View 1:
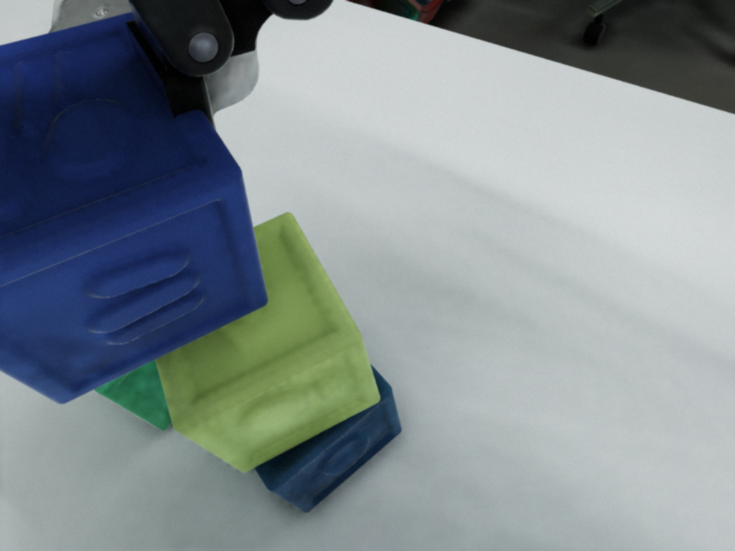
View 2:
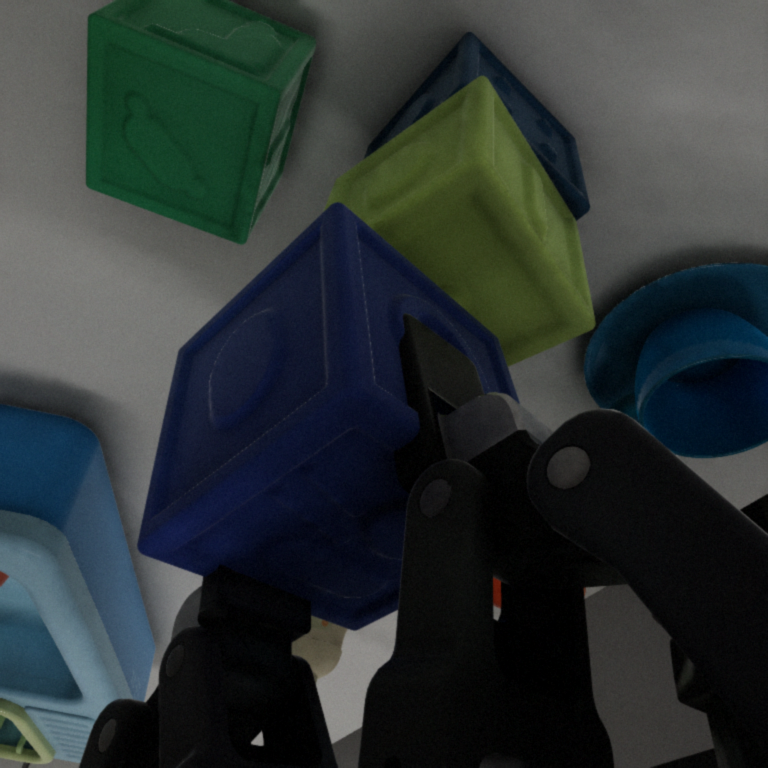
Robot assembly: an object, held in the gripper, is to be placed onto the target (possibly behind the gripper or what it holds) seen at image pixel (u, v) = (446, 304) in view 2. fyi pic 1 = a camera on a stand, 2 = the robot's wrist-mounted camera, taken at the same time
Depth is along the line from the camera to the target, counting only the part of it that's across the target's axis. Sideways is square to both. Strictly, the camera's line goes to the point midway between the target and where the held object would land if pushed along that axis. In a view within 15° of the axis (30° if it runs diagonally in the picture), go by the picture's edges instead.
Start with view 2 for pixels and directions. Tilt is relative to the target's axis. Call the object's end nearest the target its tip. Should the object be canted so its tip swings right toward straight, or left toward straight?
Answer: Right
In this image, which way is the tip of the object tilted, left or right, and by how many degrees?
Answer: Left, 12 degrees
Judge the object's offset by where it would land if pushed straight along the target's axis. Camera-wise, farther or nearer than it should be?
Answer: Farther
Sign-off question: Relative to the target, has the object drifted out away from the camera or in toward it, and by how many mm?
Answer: Out away from the camera, 5.2 mm
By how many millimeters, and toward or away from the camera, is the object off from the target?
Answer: 5.2 mm away from the camera.
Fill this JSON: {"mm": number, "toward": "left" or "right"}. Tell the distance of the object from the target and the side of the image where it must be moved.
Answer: {"mm": 23.5, "toward": "right"}
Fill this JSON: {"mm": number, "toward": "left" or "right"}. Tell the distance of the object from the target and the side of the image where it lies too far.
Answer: {"mm": 23.5, "toward": "left"}
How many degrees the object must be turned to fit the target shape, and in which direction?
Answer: 5° clockwise
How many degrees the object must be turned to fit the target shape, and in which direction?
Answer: 5° clockwise
